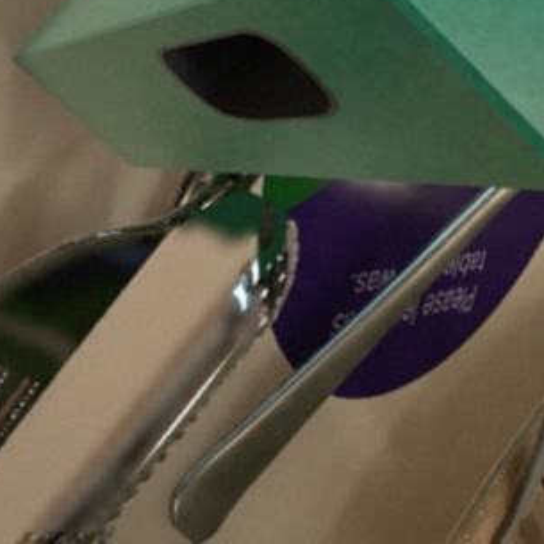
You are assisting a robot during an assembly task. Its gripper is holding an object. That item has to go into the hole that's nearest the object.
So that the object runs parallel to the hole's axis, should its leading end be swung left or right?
Left

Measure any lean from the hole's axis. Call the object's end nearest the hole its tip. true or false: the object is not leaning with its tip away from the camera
true

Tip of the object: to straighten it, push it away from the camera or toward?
Away

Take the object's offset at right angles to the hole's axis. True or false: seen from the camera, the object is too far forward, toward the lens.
False

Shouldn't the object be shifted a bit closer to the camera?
Yes

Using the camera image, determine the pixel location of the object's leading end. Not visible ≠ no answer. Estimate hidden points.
(272, 206)

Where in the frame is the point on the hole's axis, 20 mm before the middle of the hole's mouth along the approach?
(86, 279)

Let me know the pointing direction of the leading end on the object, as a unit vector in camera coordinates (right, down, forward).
[0.64, -0.75, 0.17]

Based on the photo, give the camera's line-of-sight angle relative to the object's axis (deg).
85°

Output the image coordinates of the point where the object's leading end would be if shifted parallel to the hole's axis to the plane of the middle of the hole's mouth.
(313, 150)
